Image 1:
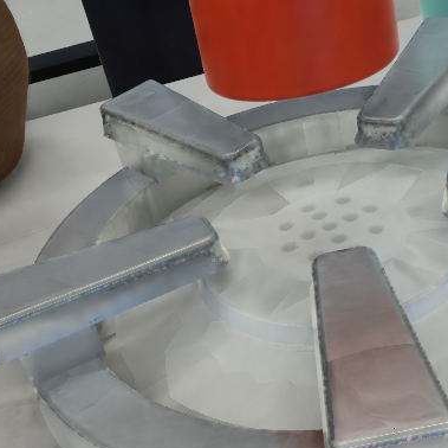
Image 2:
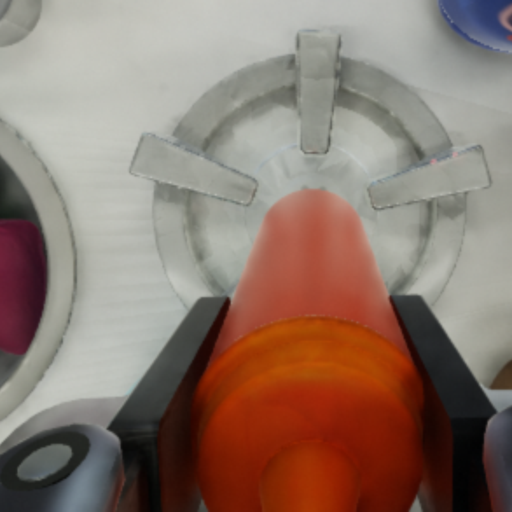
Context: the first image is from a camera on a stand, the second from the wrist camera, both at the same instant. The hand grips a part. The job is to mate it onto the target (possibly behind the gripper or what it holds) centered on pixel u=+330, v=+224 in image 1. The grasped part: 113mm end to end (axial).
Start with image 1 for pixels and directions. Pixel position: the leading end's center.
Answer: (302, 68)

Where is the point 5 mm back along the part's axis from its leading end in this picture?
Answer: (298, 41)

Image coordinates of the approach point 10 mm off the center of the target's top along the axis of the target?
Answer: (322, 181)

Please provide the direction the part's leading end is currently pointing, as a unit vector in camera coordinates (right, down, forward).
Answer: [0.20, 0.85, 0.49]

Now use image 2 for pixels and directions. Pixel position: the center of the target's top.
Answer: (311, 212)

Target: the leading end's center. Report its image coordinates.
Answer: (311, 239)

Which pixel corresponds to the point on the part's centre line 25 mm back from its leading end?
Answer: (311, 267)

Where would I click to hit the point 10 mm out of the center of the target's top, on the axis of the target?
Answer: (311, 215)

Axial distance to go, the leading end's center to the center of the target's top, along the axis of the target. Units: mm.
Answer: 31 mm

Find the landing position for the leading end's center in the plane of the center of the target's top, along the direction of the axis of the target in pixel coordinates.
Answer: (311, 224)

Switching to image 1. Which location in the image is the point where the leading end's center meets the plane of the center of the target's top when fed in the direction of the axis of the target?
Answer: (326, 211)

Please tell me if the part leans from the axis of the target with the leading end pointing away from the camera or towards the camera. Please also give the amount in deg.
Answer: 6° towards

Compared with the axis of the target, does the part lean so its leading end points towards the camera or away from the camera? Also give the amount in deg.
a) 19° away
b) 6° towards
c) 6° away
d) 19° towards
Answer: b

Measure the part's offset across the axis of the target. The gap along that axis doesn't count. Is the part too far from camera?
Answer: Yes

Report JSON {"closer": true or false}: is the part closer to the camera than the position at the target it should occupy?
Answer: {"closer": false}
